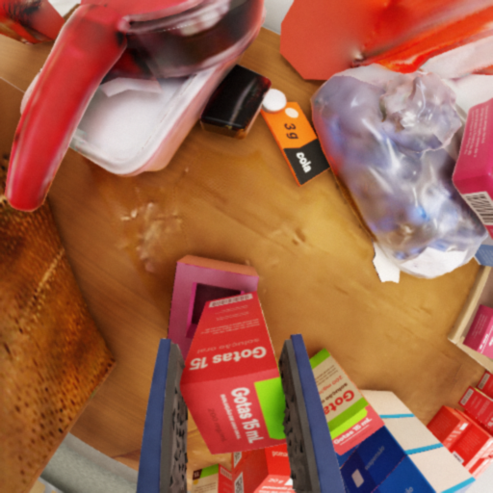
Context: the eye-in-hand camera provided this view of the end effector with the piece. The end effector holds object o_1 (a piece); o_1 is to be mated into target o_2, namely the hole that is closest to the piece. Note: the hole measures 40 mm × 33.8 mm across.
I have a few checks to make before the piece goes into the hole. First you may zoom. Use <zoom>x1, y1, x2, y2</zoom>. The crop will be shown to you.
<zoom>130, 260, 360, 490</zoom>
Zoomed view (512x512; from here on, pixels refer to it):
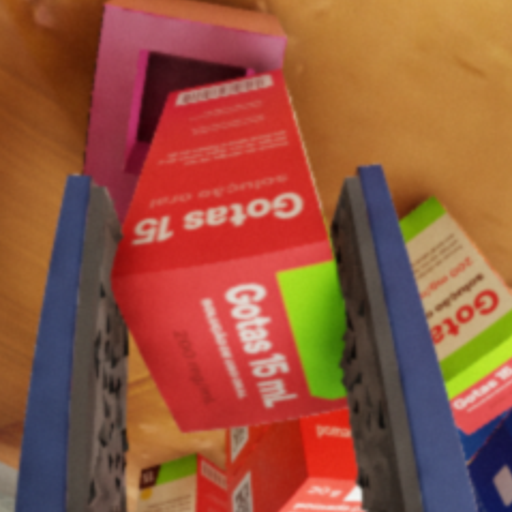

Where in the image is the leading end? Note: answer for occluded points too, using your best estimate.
(240,141)

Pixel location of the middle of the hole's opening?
(186,123)

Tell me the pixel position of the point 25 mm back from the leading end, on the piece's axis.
(241,180)

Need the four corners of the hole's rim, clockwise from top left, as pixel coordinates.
(140,48), (255,69), (231,191), (122,172)

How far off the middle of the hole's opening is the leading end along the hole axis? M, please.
0.001 m

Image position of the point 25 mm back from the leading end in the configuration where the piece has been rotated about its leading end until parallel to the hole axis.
(242,177)

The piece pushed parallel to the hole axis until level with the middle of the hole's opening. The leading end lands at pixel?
(240,139)

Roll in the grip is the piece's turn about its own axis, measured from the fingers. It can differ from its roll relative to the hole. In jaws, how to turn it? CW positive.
+11°

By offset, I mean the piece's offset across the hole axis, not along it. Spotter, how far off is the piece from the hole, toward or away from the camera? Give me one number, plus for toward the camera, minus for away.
-4 mm

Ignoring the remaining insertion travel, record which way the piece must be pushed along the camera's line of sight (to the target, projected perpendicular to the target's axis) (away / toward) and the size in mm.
Toward, 4 mm

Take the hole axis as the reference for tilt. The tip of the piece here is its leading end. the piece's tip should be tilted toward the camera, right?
no

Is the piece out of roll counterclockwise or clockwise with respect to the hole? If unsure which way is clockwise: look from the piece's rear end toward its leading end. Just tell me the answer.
counterclockwise

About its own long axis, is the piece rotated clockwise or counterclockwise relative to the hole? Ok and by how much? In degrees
23 degrees counterclockwise

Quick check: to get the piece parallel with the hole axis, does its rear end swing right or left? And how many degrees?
1 degree right

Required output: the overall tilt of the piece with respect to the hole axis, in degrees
2
